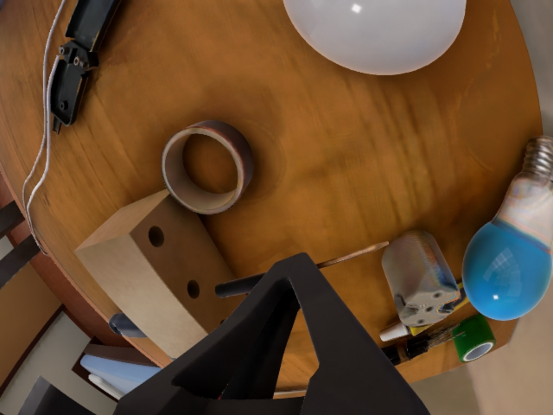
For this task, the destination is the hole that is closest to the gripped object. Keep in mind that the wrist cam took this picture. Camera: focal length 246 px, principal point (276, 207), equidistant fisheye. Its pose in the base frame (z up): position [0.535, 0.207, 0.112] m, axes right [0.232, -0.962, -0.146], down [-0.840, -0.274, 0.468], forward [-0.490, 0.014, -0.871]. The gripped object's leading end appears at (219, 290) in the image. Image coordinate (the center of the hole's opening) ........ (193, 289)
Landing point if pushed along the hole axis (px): (197, 293)
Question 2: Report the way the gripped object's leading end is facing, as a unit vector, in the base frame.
[-0.70, 0.70, -0.10]
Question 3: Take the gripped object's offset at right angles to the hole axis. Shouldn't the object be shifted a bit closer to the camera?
Yes
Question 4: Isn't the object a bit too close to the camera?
No
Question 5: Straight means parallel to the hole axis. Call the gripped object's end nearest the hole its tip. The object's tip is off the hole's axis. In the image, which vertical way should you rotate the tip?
Up
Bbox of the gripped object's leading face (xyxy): [213, 283, 224, 298]
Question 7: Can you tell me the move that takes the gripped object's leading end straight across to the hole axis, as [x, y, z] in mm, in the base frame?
[2.6, 1.8, 0.4]
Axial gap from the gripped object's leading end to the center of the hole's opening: 14 mm
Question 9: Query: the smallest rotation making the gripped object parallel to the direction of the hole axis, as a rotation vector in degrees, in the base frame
[5, 3, -11]
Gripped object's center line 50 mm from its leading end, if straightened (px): (322, 275)
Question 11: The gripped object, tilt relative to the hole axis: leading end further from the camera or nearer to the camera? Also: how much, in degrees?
Further, 12°
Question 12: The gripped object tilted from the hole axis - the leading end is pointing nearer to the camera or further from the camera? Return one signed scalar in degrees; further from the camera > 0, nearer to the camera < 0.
12
